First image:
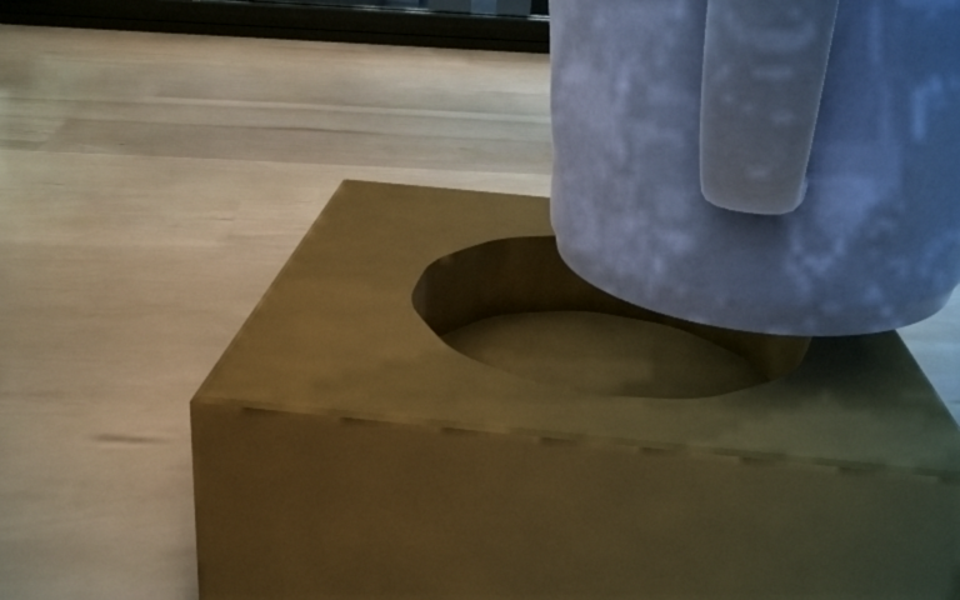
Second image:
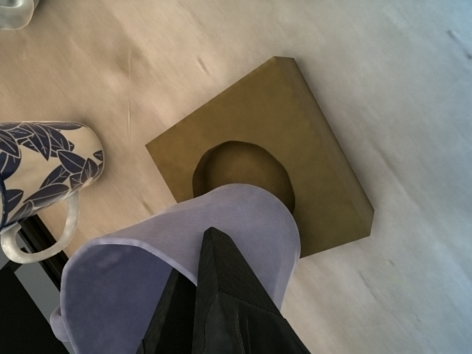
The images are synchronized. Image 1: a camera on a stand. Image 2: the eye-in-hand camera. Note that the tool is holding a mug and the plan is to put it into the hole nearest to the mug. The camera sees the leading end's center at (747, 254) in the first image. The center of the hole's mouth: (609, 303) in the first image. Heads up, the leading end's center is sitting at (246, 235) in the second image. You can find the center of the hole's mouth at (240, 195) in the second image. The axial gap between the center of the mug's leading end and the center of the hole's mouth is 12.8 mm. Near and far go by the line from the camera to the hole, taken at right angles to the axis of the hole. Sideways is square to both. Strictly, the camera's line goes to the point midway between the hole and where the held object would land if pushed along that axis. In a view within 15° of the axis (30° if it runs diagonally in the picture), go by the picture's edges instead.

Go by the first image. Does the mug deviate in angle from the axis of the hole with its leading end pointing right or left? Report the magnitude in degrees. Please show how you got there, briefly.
Leading end at (747, 254)
30 mm back along its center line: (773, 85)
If it were straight, that would be at (777, 86)
The difference has a component of 4.5 px left
At about 6.18 px/mm, that's 4.5 / 6.18 = 0.7 mm
Its rear end leans asin(0.7 / 30) = 1° that way, so its leading end points right
Answer: 1° right
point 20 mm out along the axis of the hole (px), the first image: (622, 200)
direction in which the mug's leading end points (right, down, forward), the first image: [-0.04, 0.92, 0.40]
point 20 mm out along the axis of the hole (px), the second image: (226, 206)
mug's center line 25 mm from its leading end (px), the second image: (229, 253)
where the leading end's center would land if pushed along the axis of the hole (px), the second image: (254, 227)
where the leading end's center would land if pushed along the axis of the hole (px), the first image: (735, 319)
